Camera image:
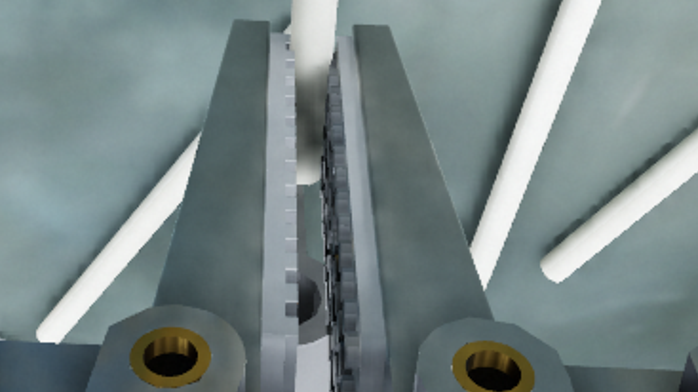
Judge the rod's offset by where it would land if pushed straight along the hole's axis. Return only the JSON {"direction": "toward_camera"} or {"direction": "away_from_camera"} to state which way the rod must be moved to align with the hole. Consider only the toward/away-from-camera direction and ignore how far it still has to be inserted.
{"direction": "away_from_camera"}
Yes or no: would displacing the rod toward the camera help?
No
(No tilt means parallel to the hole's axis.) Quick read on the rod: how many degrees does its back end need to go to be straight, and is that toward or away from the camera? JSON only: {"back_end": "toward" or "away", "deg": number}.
{"back_end": "toward", "deg": 5}
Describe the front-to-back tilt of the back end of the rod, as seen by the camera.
Leaning away from the camera
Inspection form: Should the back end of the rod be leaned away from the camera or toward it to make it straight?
The back end should be leaned 5° toward the camera.
